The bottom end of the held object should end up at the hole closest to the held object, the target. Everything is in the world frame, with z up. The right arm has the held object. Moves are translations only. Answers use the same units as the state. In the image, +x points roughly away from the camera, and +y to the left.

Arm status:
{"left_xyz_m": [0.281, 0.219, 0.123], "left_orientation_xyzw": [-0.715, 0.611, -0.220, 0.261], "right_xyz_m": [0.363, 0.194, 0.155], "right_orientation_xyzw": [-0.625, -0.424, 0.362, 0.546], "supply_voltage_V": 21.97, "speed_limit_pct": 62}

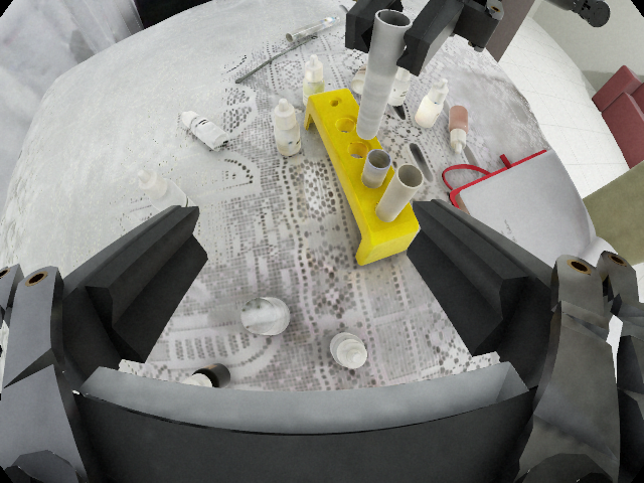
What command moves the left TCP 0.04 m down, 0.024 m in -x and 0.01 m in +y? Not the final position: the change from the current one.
[-0.024, 0.010, -0.040]

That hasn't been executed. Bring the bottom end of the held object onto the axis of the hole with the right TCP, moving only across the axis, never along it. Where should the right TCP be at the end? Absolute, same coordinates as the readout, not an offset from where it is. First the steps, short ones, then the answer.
Now at [0.363, 0.194, 0.155]
Move by [-0.001, 0.003, 0.000]
x: 0.363 - 0.001 = 0.362
y: 0.194 + 0.003 = 0.197
z: 0.155 + 0.000 = 0.155
Answer: [0.362, 0.197, 0.155]

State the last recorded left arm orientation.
[-0.715, 0.611, -0.220, 0.261]
